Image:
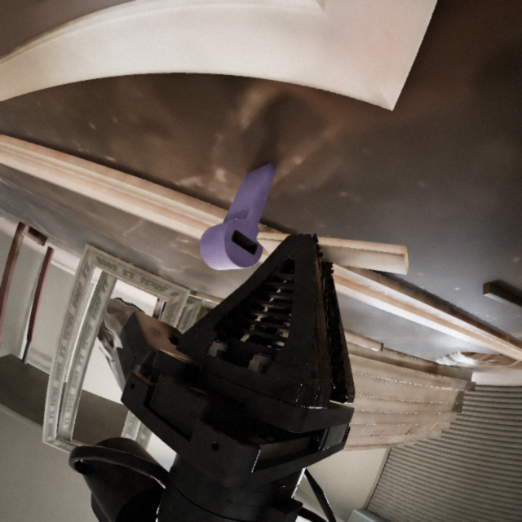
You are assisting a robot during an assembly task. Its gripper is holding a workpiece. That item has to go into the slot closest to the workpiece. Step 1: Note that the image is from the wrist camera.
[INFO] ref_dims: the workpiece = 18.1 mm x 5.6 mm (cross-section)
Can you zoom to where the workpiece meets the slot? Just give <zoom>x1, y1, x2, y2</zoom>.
<zoom>150, 120, 360, 330</zoom>
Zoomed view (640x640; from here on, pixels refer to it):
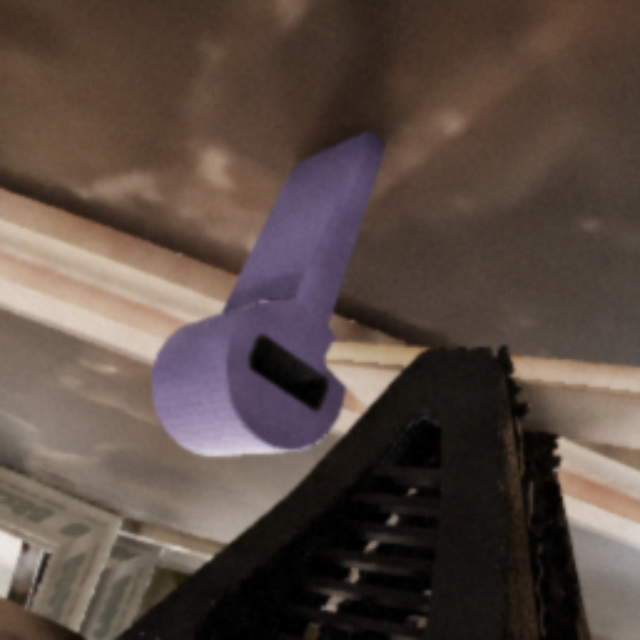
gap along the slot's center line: 21.6 mm
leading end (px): [353, 375]
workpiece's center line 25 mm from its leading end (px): [463, 388]
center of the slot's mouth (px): [289, 373]
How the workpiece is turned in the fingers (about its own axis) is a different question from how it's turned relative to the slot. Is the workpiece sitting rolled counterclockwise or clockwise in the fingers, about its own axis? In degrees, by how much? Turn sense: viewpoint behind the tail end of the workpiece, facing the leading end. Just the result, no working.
0°
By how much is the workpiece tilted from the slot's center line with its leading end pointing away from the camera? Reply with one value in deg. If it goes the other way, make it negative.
-6
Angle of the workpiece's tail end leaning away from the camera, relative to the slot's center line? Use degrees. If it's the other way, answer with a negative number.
6
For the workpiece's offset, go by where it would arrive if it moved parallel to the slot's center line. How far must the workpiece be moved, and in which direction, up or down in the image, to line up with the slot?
2.6 mm up
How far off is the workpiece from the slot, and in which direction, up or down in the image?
2.6 mm down
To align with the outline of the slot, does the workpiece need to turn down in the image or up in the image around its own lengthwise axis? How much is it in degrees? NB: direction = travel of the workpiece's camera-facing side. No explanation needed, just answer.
3° down
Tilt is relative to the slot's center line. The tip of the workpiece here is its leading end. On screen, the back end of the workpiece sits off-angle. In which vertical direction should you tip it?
Up
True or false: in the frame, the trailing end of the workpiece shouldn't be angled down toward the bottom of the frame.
True
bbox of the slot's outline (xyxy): [248, 334, 327, 411]
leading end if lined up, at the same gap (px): [358, 361]
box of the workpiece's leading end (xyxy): [322, 337, 381, 411]
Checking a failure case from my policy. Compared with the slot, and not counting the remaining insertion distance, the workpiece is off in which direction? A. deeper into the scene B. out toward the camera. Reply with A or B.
B
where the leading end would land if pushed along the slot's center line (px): [284, 386]
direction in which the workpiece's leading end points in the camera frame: [-0.76, -0.13, 0.64]
